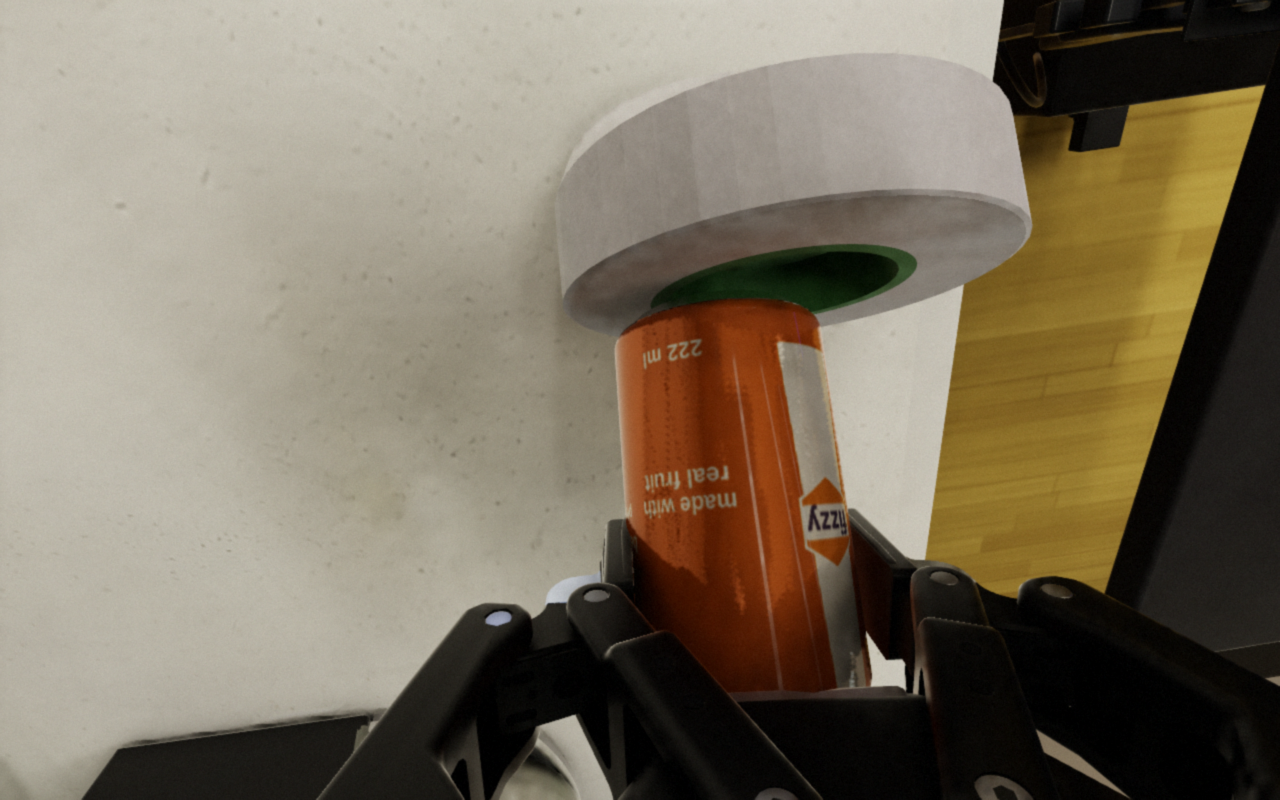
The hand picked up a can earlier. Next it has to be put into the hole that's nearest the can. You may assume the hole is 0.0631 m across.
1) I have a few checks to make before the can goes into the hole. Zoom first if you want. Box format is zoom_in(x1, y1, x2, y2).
zoom_in(230, 80, 950, 800)
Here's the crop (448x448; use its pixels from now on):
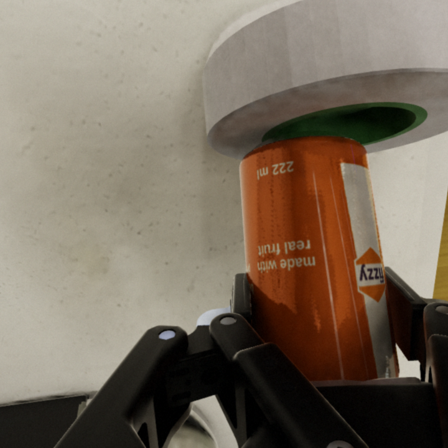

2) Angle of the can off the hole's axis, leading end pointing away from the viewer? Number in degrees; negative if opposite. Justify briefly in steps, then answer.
If it were straight, the can would be seen about 77° from end-on
It's seen about 71° from end-on
Its rear end leans 77 - 71 = 6° toward the viewer, so its leading end points away from the viewer
Answer: 6

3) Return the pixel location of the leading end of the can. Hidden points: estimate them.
[300, 150]

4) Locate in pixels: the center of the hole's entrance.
[340, 132]

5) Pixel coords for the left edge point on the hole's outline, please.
[272, 142]

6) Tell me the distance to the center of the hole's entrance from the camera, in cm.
17.0 cm

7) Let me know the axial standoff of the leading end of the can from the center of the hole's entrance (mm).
5.5 mm

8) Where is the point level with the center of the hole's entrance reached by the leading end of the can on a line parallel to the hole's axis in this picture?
[299, 138]

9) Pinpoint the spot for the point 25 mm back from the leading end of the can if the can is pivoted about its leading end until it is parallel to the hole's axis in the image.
[306, 204]

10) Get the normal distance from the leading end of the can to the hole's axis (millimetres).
18.6 mm
